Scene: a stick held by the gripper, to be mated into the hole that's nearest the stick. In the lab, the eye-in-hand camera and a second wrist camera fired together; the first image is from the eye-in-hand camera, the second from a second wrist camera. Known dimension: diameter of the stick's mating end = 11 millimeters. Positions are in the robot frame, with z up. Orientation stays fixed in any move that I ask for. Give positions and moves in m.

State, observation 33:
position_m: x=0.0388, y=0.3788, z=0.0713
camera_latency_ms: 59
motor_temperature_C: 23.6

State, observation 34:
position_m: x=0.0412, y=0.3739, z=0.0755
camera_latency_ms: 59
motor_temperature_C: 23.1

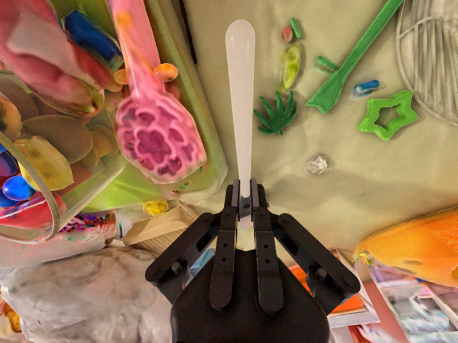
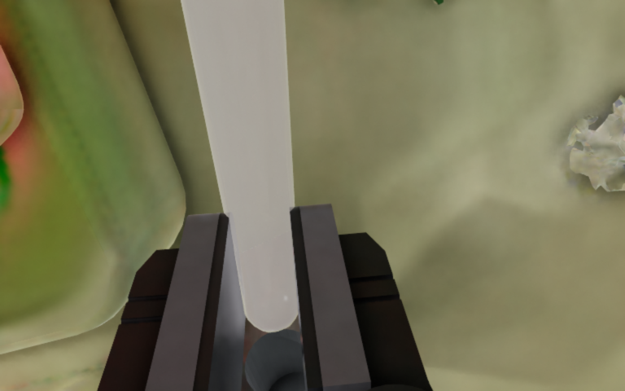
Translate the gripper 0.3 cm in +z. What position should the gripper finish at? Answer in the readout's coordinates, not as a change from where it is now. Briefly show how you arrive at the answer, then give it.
Now at x=0.0412, y=0.3739, z=0.0755
Move by x=0.0000, y=0.0000, z=0.0030
x: 0.0412 + 0.0000 = 0.0412
y: 0.3739 + 0.0000 = 0.3739
z: 0.0755 + 0.0030 = 0.0785
=> x=0.0412, y=0.3739, z=0.0785
